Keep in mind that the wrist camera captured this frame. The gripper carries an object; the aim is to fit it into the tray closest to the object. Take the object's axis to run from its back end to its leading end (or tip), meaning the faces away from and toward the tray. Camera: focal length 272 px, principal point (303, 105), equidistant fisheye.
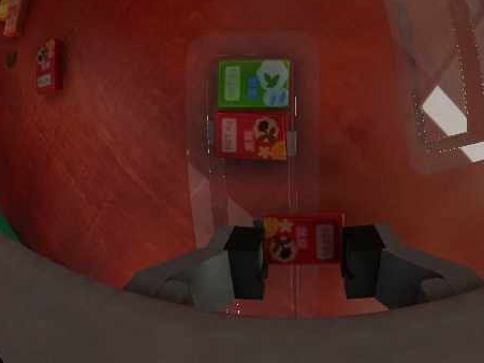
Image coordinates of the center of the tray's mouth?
(254, 232)
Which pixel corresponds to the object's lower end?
(305, 236)
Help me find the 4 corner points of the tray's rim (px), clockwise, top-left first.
(208, 56), (294, 54), (298, 344), (233, 341)
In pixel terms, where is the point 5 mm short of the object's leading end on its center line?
(305, 241)
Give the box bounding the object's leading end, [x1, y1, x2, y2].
[265, 211, 345, 259]
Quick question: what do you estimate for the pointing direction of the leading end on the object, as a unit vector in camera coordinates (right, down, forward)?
[-0.01, 0.17, 0.99]
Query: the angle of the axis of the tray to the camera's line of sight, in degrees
28
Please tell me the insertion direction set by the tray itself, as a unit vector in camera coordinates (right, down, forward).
[-0.03, 0.00, 1.00]
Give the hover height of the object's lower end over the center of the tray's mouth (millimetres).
5.4
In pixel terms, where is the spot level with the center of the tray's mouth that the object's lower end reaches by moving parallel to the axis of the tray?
(305, 229)
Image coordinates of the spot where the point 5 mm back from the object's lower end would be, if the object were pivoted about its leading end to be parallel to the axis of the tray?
(306, 243)
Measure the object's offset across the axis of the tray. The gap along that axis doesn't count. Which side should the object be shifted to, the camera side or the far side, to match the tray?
The far side, 3.5 mm.
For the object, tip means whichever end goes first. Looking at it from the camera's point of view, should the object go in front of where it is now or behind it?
behind
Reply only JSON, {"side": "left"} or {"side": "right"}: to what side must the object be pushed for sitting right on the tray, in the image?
{"side": "left"}
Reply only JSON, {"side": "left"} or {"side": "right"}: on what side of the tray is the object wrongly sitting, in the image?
{"side": "right"}
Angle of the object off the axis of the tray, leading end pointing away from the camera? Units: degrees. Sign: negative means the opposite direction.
+10
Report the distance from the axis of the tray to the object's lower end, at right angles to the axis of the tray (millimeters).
17.7
